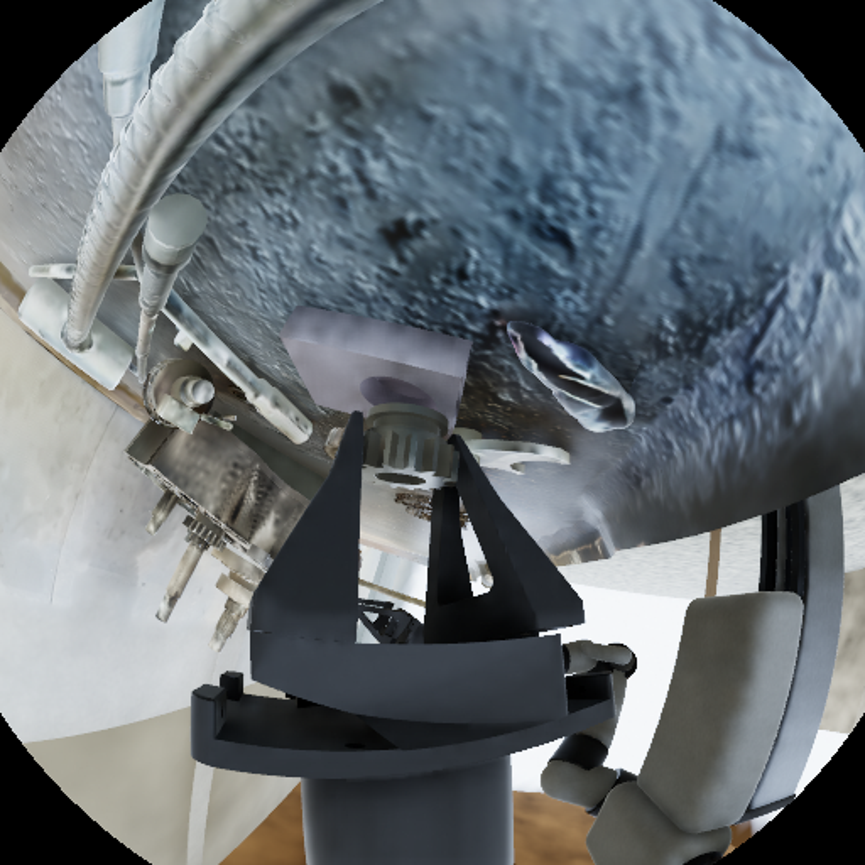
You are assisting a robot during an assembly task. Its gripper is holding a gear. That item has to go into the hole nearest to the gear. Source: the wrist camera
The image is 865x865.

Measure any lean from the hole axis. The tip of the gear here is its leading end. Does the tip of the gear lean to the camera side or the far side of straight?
It leans to the camera side, by 2°.

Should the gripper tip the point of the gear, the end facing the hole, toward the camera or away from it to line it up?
Away from it

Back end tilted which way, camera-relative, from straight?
Away from the camera.

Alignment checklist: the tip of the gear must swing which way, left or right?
right

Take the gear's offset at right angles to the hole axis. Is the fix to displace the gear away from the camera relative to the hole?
Yes

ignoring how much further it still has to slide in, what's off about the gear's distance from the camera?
it's too close

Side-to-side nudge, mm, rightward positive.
-6.0 mm

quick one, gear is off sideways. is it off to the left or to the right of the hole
to the right
